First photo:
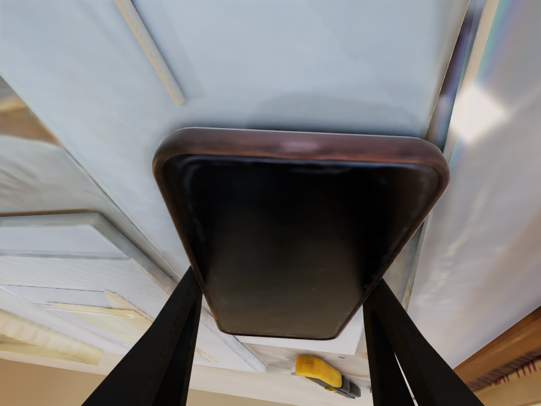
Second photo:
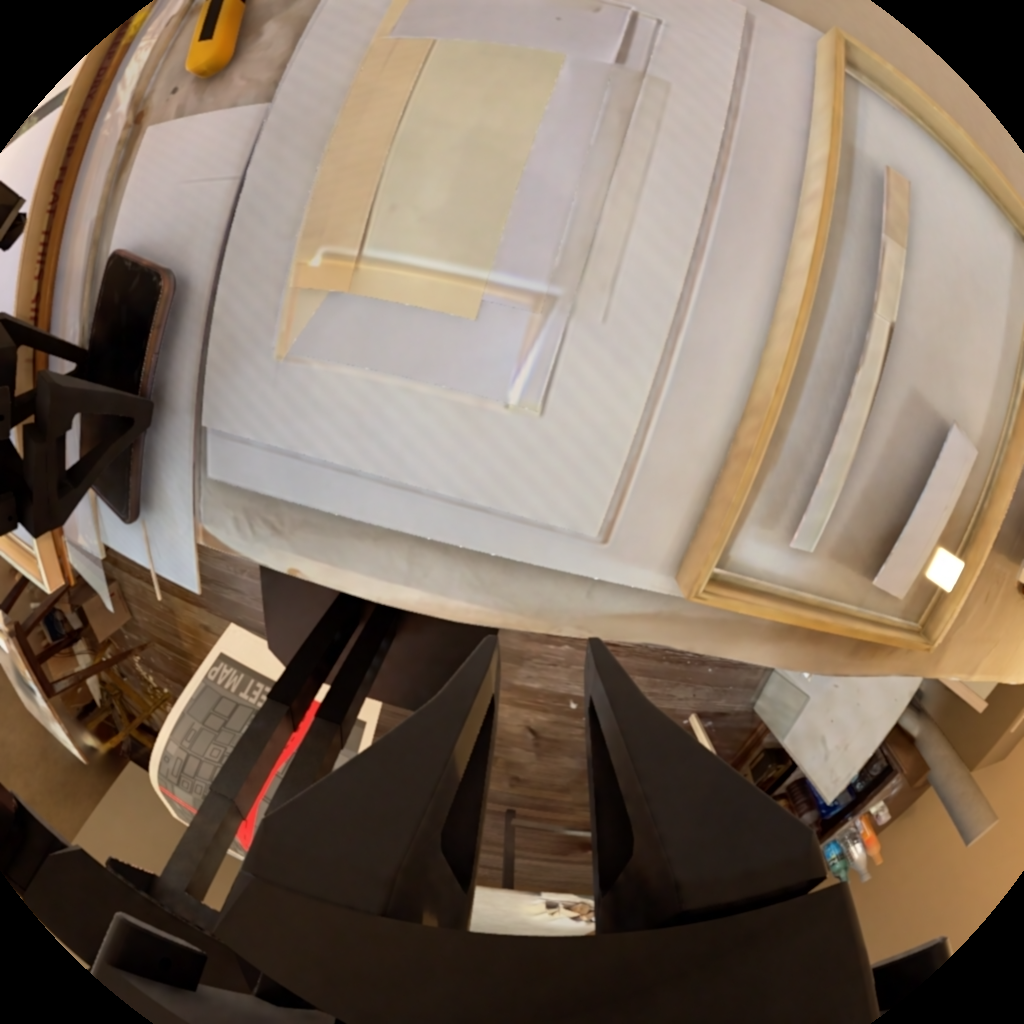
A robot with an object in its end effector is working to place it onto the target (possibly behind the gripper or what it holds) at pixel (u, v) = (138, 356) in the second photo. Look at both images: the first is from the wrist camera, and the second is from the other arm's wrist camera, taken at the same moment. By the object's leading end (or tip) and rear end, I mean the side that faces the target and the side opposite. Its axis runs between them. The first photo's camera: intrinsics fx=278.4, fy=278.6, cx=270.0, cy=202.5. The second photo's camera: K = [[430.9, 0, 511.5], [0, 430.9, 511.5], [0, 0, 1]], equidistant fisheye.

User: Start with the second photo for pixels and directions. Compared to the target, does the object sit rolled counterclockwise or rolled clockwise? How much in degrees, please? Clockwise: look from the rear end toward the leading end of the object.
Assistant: Clockwise, 11 degrees
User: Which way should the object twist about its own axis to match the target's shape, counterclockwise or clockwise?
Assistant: Counterclockwise
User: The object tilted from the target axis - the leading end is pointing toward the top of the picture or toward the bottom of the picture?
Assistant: Down
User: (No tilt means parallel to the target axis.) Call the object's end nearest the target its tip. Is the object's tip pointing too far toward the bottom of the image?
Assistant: Yes
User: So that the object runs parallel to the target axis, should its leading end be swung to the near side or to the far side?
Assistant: Far side
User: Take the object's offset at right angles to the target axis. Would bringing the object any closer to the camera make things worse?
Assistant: No
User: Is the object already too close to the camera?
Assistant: No
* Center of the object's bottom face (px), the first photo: (284, 270)
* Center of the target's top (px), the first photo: (271, 278)
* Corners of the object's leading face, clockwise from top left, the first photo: (152, 121), (454, 135), (334, 326), (222, 320)
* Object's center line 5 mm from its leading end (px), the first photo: (284, 281)
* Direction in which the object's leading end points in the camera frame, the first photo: [0.05, -0.76, 0.64]
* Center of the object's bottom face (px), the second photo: (120, 388)
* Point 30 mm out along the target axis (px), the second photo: (97, 363)
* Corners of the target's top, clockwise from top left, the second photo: (143, 126), (273, 101), (200, 599), (101, 542)
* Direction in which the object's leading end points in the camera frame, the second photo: [0.15, -0.33, 0.93]
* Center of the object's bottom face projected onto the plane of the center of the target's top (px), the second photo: (126, 387)
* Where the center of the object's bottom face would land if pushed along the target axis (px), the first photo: (285, 261)
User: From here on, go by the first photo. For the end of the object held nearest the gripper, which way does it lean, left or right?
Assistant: right
